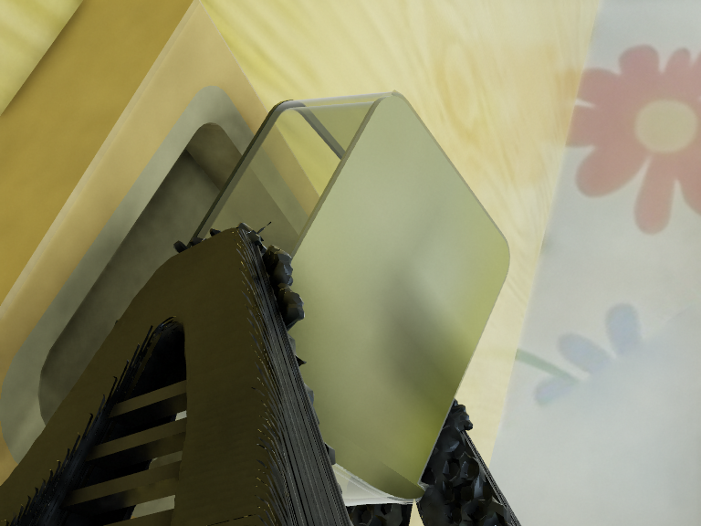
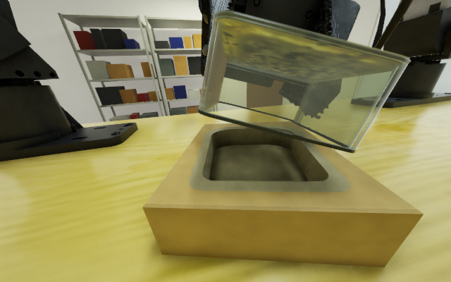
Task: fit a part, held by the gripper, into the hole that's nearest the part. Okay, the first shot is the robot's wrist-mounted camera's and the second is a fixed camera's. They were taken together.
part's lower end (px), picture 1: [289, 306]
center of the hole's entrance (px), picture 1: [200, 320]
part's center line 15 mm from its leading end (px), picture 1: [350, 320]
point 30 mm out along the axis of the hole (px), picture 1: [339, 358]
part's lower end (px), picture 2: [260, 117]
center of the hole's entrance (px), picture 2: [254, 145]
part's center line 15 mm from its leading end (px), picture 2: [271, 84]
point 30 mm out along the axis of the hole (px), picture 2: [256, 89]
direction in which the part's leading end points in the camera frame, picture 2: [-0.23, 0.92, 0.33]
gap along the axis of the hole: 17.6 mm
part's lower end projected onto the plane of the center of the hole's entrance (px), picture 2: [259, 150]
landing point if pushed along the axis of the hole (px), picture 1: [211, 287]
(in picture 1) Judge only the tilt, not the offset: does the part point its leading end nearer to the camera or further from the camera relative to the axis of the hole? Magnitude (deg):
17° further
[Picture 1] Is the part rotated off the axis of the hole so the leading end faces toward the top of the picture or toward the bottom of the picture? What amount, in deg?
0°
